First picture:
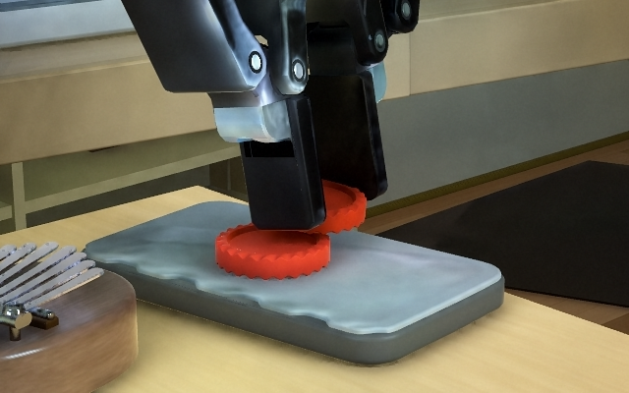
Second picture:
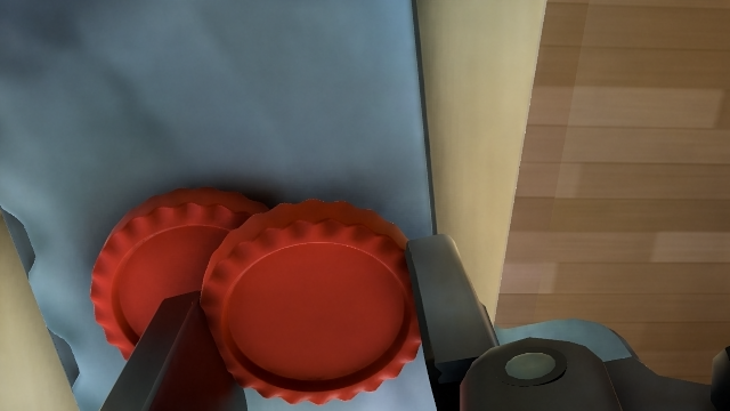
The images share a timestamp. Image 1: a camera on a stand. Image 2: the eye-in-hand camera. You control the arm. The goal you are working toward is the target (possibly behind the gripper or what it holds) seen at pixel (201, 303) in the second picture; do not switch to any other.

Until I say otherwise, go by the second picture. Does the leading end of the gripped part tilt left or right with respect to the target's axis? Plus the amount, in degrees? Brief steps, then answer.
Leading end at (315, 293)
10 mm back along its center line: (318, 339)
If it were straight, that would be at (316, 335)
The difference has a component of 2.6 px right
At about 7.57 px/mm, that's 2.6 / 7.57 = 0.3 mm
Its tail end leans asin(0.3 / 10) = 2° that way, so its leading end points left
=> 2° left

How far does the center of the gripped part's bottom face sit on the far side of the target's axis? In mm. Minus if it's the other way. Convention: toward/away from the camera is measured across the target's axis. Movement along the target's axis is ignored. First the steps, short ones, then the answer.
The second picture: leading end at (315, 293), target at (201, 303)
The first picture: leading end at (309, 215), target at (272, 238)
Let g be the gap along the axis, d the offset away from the second picture's camera, and s the offset to the right in the second picture
s ≈ 16.2 mm
In the second picture it looks -4.5 mm out along the axis: 0.57 g + 0.82 d - 0.11 s = -4.5
In the first picture it looks 6.5 mm out along the axis: 0.95 g - 0.27 d + 0.18 s = 6.5
Solving: g = 2.4 mm, d = -5.0 mm
=> -5.0

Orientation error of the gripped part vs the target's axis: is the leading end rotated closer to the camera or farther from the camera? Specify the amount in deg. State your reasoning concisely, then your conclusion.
If it were straight, the gripped part would be seen about 33° from end-on
It's seen about 37° from end-on
Its tail end leans 37 - 33 = 4° farther from the camera, so its leading end points closer to the camera
=> 4° closer
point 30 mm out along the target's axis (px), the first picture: (271, 134)
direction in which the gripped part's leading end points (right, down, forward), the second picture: [-0.09, -0.50, 0.86]
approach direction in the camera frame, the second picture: [-0.07, -0.44, 0.90]
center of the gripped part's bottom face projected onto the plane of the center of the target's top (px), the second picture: (315, 285)
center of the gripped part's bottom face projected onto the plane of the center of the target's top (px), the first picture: (309, 222)
